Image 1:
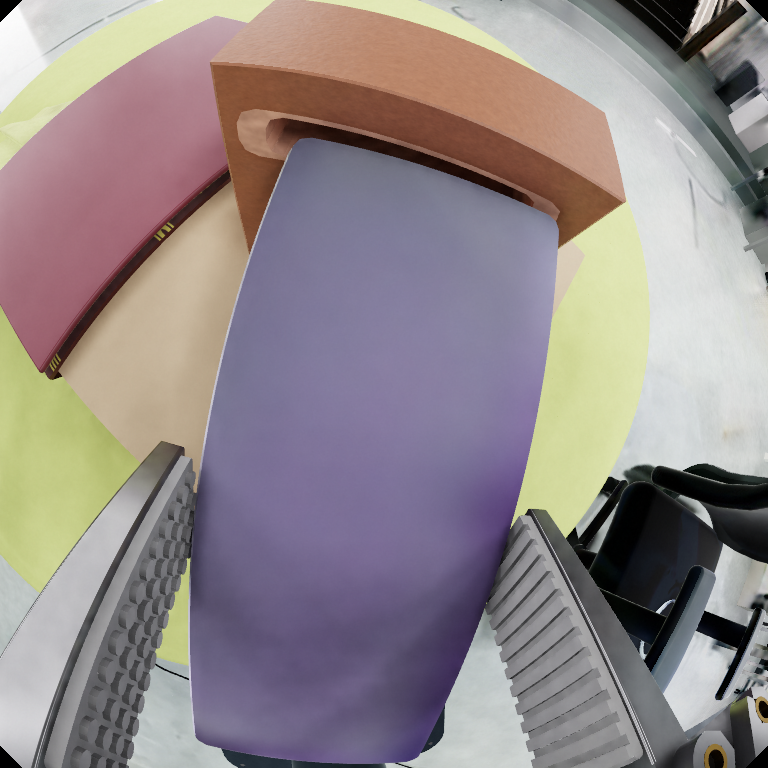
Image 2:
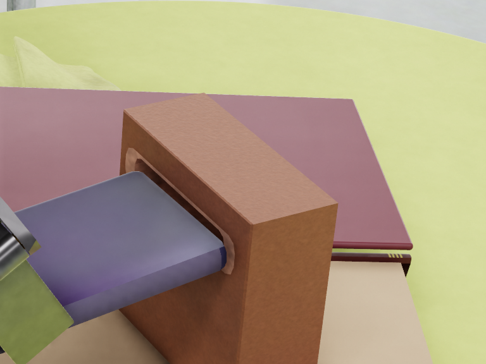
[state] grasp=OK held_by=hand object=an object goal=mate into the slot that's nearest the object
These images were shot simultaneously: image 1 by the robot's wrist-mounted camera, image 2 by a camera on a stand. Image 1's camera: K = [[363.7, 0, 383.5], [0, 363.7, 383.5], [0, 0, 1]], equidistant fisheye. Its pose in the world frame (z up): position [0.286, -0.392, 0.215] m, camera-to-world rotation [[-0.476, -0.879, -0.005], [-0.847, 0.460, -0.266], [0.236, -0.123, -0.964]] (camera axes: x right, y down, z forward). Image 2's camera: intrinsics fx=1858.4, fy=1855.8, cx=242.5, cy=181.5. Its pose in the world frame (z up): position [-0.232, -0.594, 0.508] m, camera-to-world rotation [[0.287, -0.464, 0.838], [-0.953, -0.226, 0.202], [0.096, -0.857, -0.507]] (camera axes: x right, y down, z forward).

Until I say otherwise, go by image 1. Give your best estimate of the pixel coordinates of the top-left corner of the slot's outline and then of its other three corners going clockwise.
[264, 114], [541, 201], [513, 227], [267, 153]

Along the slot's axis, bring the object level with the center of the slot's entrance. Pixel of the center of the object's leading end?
[434, 173]

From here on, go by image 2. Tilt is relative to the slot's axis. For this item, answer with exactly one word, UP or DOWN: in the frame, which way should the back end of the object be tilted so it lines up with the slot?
UP

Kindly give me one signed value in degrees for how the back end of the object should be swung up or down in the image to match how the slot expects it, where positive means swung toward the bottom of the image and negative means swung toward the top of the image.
-6°

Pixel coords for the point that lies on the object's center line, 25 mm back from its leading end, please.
[124, 237]

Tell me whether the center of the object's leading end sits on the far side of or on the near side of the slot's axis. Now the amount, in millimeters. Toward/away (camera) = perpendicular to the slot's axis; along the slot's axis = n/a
Near side, 6.5 mm

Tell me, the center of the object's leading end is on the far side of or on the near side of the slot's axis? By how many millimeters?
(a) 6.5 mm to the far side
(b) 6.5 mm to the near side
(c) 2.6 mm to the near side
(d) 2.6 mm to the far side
b

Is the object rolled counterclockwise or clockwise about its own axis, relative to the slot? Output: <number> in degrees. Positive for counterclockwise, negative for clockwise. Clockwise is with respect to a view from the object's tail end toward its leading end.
+1

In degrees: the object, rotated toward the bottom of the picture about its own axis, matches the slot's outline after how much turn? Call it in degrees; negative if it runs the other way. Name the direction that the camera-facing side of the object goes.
+1

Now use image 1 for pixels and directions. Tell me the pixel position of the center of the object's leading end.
[433, 177]

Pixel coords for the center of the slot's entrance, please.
[402, 167]

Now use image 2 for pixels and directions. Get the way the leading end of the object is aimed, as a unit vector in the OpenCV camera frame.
[0.84, -0.30, 0.45]

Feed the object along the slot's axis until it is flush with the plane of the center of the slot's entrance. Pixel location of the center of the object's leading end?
[187, 215]

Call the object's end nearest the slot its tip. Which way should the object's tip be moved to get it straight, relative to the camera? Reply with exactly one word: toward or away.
away

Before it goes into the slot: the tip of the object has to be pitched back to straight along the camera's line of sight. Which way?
Away from the lens

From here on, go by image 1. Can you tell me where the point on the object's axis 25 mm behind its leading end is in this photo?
[412, 276]

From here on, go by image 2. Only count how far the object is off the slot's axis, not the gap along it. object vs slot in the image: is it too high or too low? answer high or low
low

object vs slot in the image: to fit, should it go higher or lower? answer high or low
high

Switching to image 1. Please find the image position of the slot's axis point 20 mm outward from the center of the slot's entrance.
[384, 236]

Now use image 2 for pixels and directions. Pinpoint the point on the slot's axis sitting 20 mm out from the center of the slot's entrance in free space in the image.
[129, 220]

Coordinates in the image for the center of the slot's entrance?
[177, 208]

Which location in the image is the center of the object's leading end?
[184, 216]
